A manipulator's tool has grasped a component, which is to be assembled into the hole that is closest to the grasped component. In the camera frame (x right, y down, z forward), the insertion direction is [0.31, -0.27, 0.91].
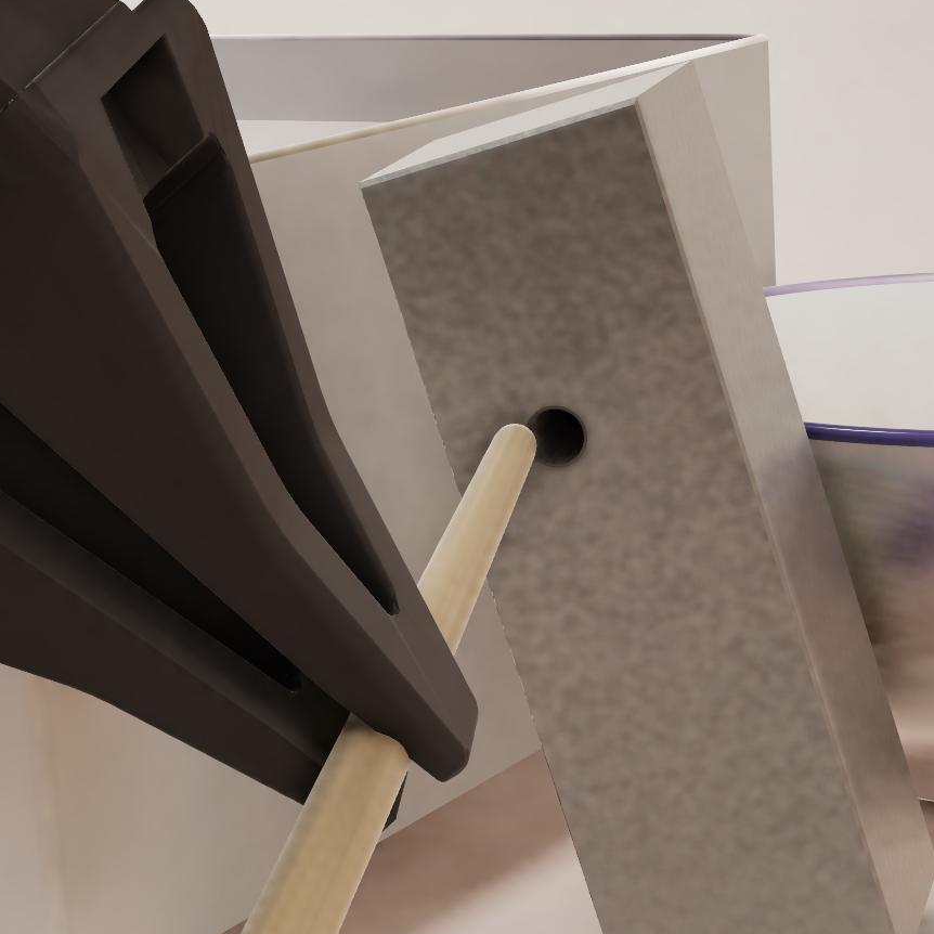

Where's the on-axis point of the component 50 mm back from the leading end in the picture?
[462, 559]
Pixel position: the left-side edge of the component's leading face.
[494, 441]
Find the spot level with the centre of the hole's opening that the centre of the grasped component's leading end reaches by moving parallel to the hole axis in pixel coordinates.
[538, 420]
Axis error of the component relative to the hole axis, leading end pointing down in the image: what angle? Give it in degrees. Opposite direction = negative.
-1
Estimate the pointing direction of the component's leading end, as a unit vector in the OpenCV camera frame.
[0.20, -0.30, 0.93]
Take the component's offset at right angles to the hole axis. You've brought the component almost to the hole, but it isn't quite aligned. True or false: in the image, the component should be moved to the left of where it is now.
False
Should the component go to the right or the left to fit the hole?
It should go to the right.
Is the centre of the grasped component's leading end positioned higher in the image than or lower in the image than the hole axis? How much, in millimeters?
Higher, 2.0 mm
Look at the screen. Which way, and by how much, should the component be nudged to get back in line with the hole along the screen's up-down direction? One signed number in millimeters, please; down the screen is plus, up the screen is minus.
+2.0 mm
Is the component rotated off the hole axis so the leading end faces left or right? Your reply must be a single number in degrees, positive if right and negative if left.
-7
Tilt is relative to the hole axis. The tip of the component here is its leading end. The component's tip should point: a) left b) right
b
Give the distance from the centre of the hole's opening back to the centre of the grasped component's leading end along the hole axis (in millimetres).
12.1 mm
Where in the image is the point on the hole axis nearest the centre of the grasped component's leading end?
[534, 458]
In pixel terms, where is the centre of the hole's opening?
[556, 436]
